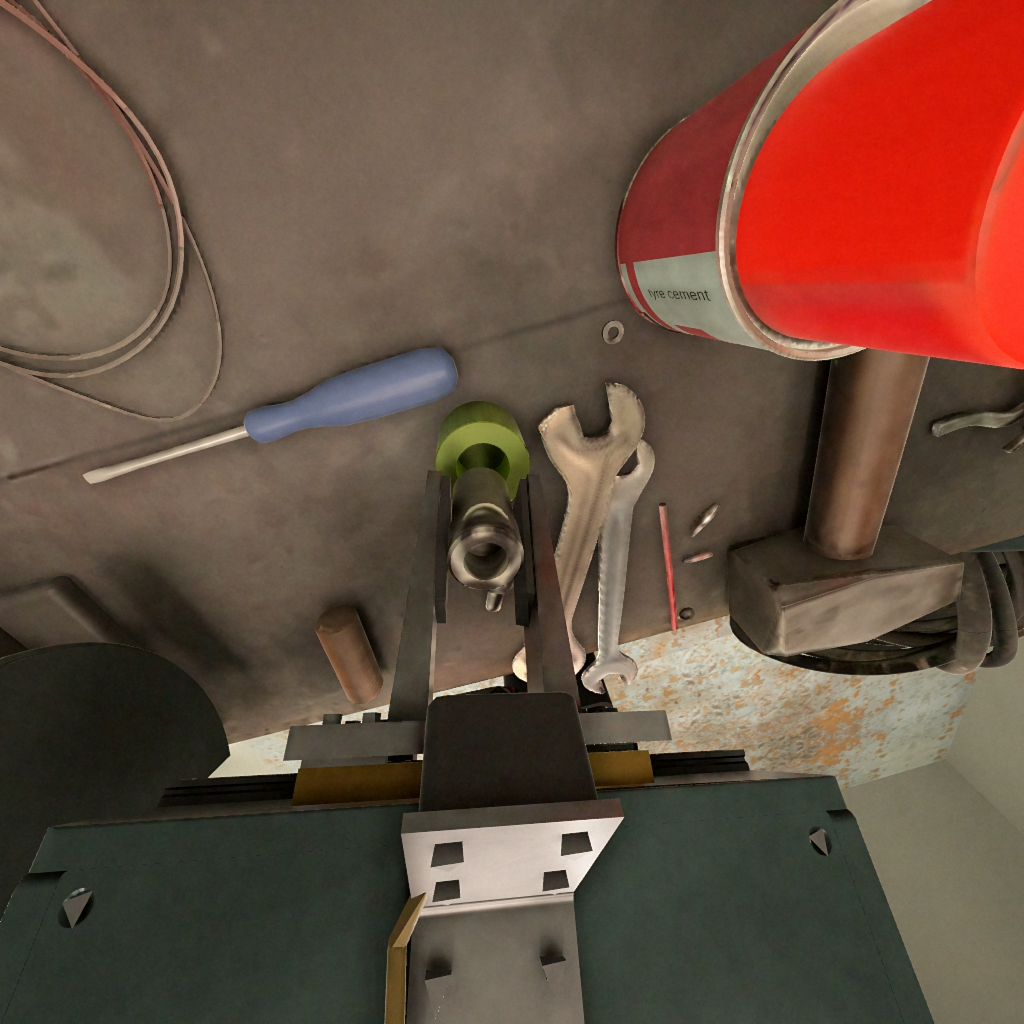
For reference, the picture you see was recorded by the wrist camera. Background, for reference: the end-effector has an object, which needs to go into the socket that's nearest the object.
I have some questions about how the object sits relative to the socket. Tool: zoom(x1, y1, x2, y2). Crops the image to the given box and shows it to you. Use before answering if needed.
zoom(390, 430, 560, 600)
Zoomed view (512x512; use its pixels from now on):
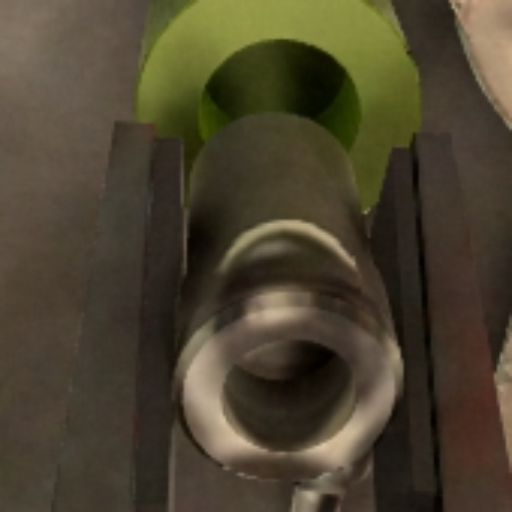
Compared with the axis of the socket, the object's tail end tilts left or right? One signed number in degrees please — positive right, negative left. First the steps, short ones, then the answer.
Leading end at (272, 188)
30 mm back along its center line: (285, 315)
If it were straight, that would be at (284, 317)
The difference has a component of 1.1 px right
At about 9.72 px/mm, that's 1.1 / 9.72 = 0.1 mm
Its tail end leans asin(0.1 / 30) = 0° that way
Answer: 0
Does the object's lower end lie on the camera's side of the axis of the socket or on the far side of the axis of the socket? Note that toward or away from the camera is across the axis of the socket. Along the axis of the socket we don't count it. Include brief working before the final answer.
Leading end at (272, 188), socket at (280, 116)
Gap along the axis ≈ 14.5 mm
Pushed straight in, it lands at (268, 140)
Its miss has a component of 22.6 px away from the camera
Scale that way ≈ 6.84 px/mm
Offset = 22.6 / 6.84 = 3.3 mm
Answer: Far side
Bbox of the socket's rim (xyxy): [199, 39, 360, 188]
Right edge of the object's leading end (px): (354, 179)
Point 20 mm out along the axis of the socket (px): (288, 182)
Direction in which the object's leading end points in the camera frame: [-0.11, -0.48, 0.87]
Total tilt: 1°
